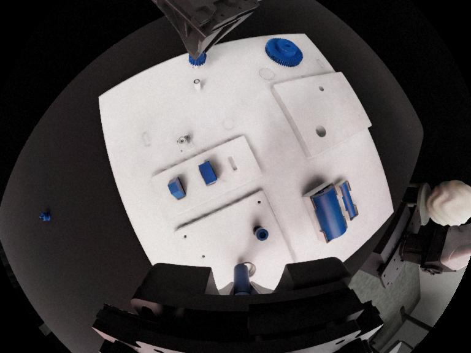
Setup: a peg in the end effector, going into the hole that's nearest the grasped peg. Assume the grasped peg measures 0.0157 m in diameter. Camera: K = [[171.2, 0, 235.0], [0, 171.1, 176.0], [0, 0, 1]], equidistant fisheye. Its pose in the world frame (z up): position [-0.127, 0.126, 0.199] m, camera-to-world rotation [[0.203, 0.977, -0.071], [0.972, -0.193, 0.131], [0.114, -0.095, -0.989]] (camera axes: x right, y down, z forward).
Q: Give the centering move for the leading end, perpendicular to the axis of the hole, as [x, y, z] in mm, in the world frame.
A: [8.1, 6.8, 0.0]
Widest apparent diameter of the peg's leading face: 14 px
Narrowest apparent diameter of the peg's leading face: 12 px

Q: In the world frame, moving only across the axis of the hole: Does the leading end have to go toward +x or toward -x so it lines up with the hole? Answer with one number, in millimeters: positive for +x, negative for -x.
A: 8.1

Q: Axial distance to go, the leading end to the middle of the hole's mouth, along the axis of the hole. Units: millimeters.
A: Unclear from this far: probably 0 to 18 mm. A closer look would help.
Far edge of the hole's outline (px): (249, 276)
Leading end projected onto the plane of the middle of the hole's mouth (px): (239, 265)

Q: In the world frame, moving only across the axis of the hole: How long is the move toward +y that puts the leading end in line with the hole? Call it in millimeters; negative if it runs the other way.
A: 6.8
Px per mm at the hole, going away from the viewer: 0.7
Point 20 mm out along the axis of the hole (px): (250, 278)
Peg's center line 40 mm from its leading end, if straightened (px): (247, 287)

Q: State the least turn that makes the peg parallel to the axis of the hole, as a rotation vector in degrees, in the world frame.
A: [-8, -4, 0]
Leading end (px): (241, 269)

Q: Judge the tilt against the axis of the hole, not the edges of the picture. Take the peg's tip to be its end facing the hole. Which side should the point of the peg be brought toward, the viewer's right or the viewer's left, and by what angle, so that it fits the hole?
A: The viewer's left, 8°

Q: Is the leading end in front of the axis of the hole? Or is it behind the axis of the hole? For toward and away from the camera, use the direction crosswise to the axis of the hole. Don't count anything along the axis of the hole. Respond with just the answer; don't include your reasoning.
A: In front

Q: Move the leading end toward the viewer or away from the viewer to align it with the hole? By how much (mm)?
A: Away, 8.9 mm

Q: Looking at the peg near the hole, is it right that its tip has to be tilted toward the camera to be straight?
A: No

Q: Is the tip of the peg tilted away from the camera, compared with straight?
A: No
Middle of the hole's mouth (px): (246, 270)

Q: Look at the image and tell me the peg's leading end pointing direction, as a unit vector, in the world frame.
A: [-0.08, 0.14, -0.99]
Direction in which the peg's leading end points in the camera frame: [0.01, -0.01, 1.00]
